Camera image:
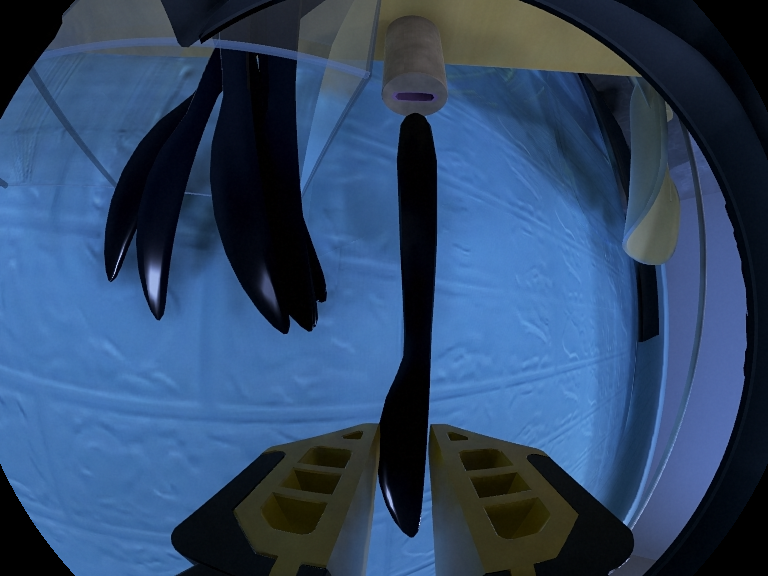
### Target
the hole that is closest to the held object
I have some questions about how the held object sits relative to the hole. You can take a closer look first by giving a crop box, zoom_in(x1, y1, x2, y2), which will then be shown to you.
zoom_in(280, 0, 490, 210)
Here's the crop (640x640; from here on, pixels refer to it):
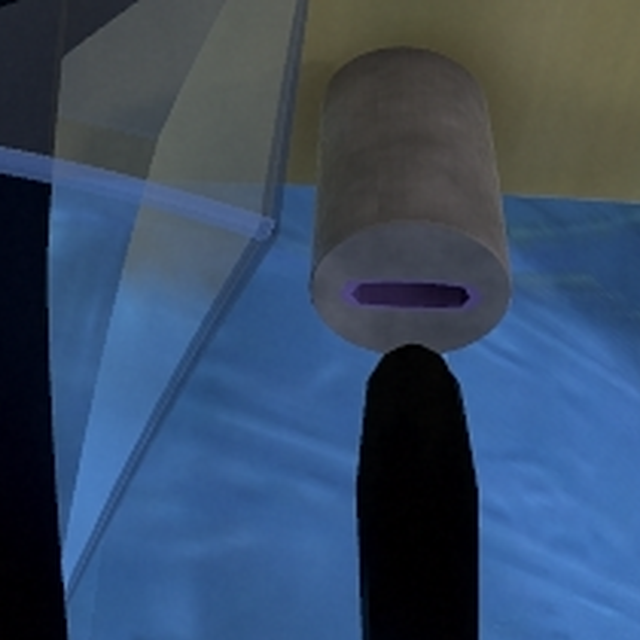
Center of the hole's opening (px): (411, 295)
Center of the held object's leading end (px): (413, 350)
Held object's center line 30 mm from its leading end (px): (413, 564)
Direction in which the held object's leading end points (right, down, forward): [0.04, -1.00, 0.06]
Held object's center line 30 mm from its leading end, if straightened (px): (416, 555)
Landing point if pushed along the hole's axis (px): (411, 267)
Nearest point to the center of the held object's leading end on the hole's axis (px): (413, 377)
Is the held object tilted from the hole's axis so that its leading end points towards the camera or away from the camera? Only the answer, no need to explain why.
Towards
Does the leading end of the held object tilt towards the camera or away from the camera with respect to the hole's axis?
Towards
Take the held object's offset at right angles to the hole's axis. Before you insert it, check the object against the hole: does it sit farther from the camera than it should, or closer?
Closer
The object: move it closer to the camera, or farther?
Farther
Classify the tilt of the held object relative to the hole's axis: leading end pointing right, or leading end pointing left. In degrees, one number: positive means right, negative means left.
1
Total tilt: 4 deg
